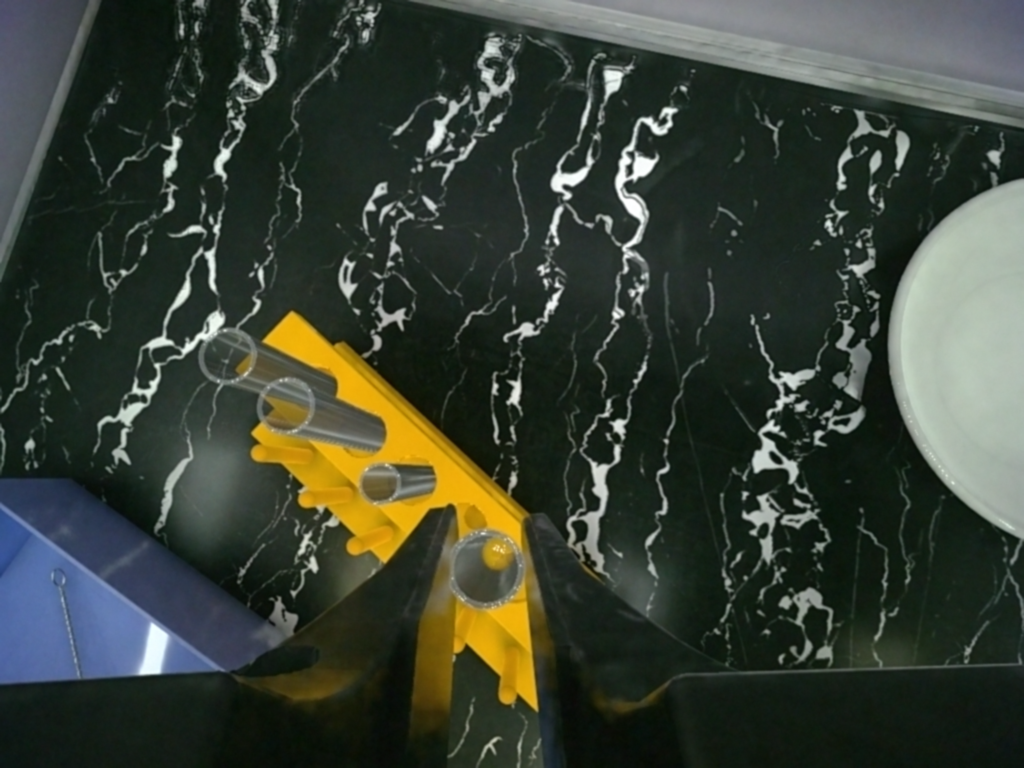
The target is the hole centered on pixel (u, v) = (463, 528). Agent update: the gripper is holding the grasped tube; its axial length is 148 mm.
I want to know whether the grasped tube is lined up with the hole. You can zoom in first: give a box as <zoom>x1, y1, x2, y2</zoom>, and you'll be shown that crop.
<zoom>380, 430, 600, 650</zoom>
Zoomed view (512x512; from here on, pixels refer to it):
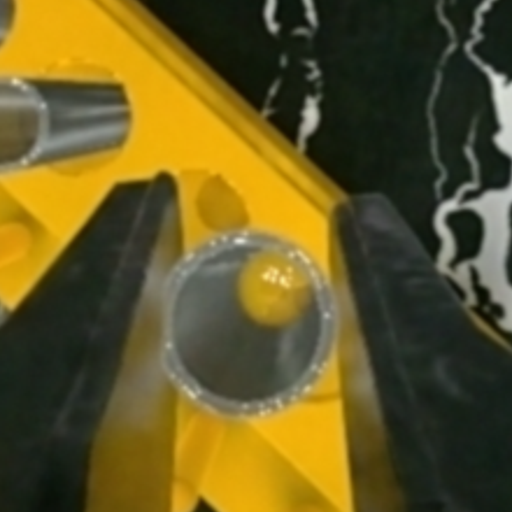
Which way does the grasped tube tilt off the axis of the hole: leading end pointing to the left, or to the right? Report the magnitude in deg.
Left, 2°
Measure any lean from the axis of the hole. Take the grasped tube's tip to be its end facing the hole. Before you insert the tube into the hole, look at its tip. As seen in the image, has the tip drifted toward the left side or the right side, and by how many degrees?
The left side, 2 degrees
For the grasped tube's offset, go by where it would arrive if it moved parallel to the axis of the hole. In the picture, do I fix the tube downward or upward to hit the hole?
Fix it upward in the picture.
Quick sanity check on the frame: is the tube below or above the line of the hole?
Below
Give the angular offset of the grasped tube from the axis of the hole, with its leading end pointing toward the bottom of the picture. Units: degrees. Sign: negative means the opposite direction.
6
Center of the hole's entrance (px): [193, 228]
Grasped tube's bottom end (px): [276, 286]
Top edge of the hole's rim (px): [194, 170]
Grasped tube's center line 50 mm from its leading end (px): [270, 293]
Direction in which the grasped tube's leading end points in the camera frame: [0.00, 0.23, 0.97]
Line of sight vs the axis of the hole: 7°
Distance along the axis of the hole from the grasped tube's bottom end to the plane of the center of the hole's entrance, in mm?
Can't tell exactly from nearly end-on: probably 9 to 40 mm. A look from the side would help.
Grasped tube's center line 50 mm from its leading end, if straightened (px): [259, 327]
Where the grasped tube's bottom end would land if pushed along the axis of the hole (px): [282, 272]
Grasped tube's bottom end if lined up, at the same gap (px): [180, 238]
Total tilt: 6°
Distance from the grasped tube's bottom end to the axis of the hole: 19.2 mm
